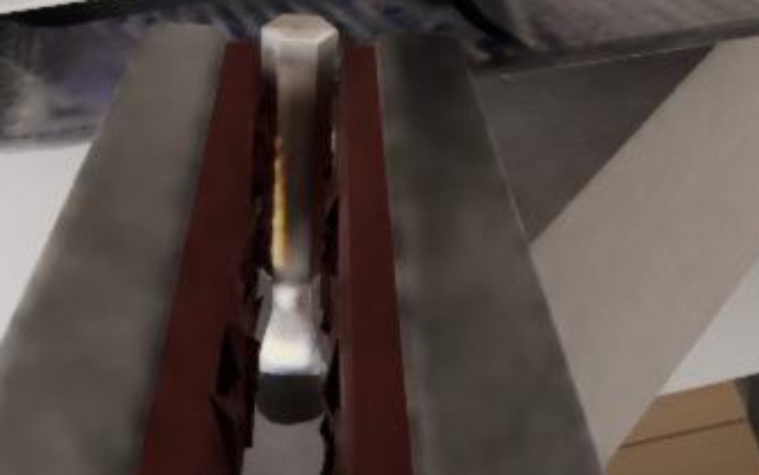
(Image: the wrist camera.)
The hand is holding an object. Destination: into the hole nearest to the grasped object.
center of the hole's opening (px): [295, 389]
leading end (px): [289, 371]
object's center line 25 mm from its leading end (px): [299, 61]
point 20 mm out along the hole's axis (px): [234, 176]
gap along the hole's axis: 1.8 mm
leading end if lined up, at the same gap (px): [290, 372]
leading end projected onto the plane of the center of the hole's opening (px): [294, 388]

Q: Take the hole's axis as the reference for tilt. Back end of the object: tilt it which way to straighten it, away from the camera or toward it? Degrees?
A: Toward the camera, 3°

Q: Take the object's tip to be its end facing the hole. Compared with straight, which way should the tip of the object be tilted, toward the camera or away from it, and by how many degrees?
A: Away from the camera, 3°

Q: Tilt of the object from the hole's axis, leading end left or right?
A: left

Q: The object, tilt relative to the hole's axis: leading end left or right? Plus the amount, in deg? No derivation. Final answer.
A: left, 13 degrees

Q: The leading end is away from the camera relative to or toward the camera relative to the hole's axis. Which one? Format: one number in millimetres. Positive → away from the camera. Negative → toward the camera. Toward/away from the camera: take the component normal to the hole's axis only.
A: 0.1

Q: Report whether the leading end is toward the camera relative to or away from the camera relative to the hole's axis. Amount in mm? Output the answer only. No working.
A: away, 0.1 mm
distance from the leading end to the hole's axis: 0.1 mm
